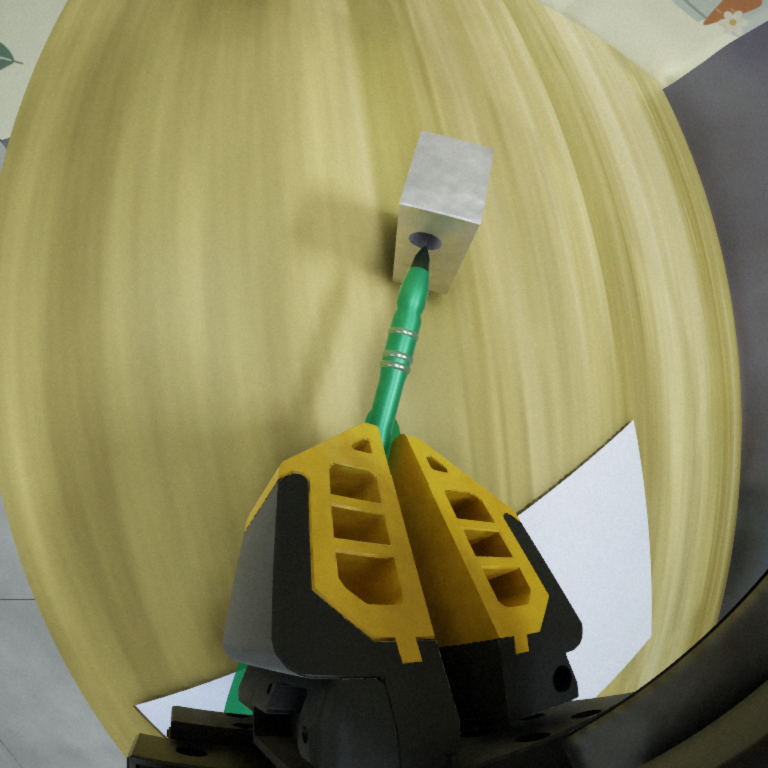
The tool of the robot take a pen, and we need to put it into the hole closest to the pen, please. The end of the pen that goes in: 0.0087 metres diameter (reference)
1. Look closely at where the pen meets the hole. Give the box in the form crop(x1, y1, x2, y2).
crop(380, 200, 520, 340)
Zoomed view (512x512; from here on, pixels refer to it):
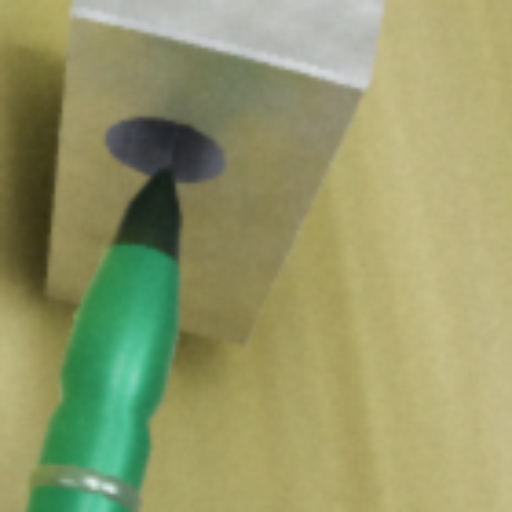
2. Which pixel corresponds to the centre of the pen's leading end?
(164, 173)
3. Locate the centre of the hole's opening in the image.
(165, 151)
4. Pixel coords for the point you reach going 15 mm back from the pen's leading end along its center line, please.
(126, 325)
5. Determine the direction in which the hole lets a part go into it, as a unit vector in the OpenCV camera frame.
[0.25, -0.96, 0.13]
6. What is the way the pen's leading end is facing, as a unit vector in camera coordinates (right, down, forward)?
[0.24, -0.96, 0.14]
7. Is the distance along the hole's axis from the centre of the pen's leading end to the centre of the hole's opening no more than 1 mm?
yes
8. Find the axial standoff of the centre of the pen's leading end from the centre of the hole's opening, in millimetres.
0.1 mm
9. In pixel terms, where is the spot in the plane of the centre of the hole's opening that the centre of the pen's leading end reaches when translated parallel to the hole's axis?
(164, 172)
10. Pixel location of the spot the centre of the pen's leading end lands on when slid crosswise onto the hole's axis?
(165, 151)
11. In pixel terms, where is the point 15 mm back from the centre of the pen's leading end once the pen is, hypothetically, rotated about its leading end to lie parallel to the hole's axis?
(125, 326)
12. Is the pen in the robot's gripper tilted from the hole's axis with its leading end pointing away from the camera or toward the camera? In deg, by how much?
0°
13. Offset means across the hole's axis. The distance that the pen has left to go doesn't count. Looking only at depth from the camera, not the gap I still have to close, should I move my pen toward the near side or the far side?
Toward the near side.
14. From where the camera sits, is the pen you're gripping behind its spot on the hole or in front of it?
Behind
